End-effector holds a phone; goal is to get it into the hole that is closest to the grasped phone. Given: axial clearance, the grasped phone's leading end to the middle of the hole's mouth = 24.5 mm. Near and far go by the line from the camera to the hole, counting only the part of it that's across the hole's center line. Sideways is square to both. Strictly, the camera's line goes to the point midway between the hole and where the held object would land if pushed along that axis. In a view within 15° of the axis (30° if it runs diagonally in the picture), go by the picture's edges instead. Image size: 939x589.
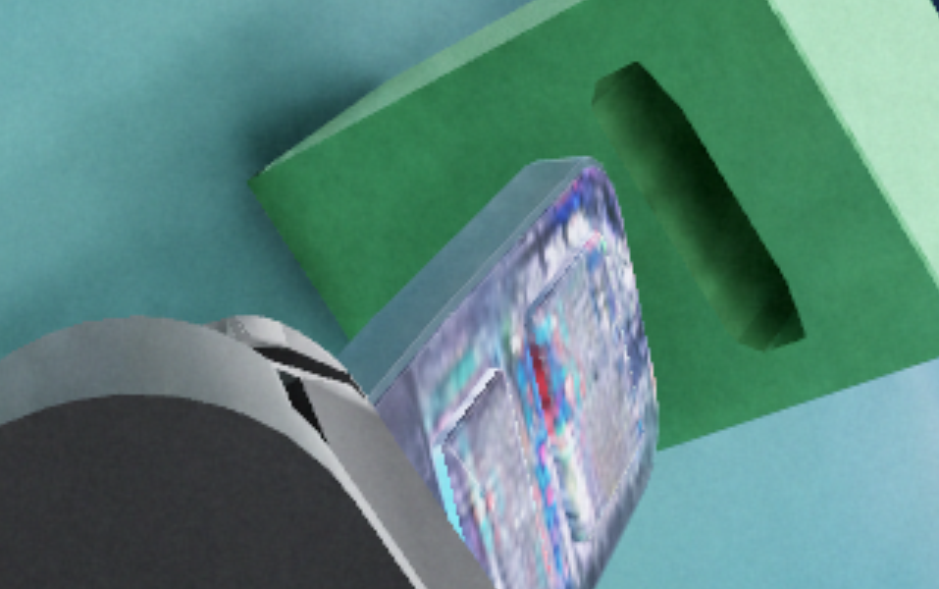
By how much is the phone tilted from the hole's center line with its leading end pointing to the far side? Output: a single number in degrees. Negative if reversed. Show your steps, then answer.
If it were straight, the phone would be seen about 41° from end-on
It's seen about 30° from end-on
Its tail end leans 41 - 30 = 11° to the near side, so its leading end points to the far side
Final answer: 11
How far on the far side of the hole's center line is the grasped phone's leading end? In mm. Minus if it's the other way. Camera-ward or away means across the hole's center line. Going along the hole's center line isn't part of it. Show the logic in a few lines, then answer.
Leading end at (608, 295), hole at (698, 211)
Gap along the axis ≈ 24.5 mm
Pushed straight in, it lands at (682, 213)
Its miss has a component of 11.7 px to the far side
Scale that way ≈ 5.4 px/mm
Offset = 11.7 / 5.4 = 2.2 mm
Final answer: 2.2
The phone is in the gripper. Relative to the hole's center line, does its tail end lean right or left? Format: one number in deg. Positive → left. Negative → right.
-4
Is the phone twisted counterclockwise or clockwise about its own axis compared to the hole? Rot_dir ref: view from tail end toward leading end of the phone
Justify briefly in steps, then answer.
Across its leading end, its midline runs from (577, 297) to (640, 292)
Matched to the hole, that would run from (581, 308) to (636, 281)
So it's rolled about 21° clockwise
Final answer: clockwise
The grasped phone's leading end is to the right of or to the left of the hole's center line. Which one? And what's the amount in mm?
left, 1.6 mm
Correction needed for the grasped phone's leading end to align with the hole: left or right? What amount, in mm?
right, 1.6 mm
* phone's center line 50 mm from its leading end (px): (476, 487)
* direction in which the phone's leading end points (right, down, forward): [0.24, -0.30, 0.92]
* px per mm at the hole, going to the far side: 5.4
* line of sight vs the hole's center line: 37°
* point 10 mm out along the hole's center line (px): (669, 243)
